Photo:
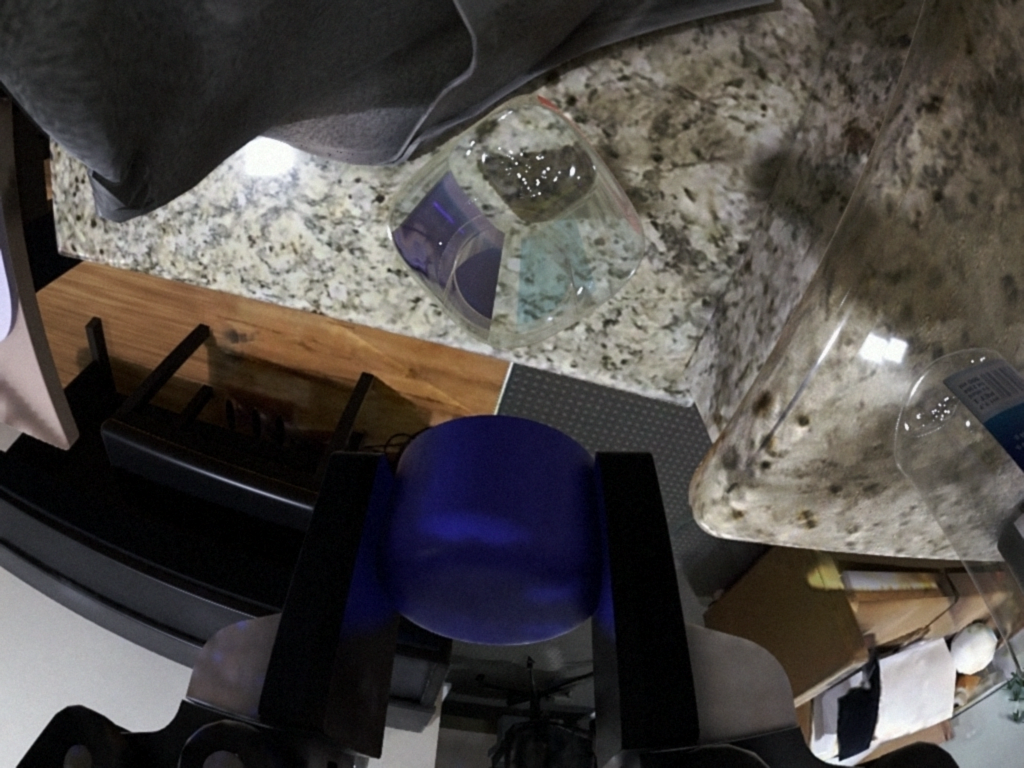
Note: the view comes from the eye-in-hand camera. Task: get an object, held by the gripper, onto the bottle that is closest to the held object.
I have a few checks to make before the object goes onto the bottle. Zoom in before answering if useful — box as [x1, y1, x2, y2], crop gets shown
[250, 100, 790, 640]
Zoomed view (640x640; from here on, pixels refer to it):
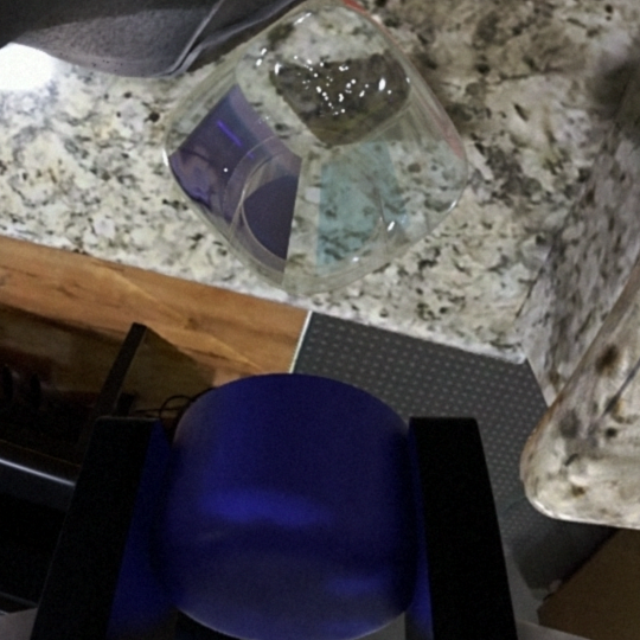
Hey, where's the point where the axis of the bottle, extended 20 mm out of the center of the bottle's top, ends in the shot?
[302, 319]
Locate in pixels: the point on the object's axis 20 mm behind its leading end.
[280, 603]
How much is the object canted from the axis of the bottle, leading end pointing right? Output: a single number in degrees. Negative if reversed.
2
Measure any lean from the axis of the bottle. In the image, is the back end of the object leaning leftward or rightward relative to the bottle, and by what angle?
Leftward, 2°
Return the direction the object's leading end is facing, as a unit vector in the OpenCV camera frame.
[0.06, -0.60, 0.80]
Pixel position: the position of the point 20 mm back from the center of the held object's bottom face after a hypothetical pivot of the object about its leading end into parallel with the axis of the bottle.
[286, 600]
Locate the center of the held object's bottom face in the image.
[294, 463]
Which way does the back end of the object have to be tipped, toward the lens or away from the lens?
Toward the lens
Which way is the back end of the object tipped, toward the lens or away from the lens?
Away from the lens
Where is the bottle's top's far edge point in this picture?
[303, 318]
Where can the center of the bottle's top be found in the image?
[307, 249]
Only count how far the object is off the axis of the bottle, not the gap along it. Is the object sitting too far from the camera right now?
Yes
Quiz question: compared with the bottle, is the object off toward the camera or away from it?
Away from it
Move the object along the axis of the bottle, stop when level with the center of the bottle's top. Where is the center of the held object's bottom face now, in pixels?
[304, 325]
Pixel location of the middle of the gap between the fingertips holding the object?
[289, 466]
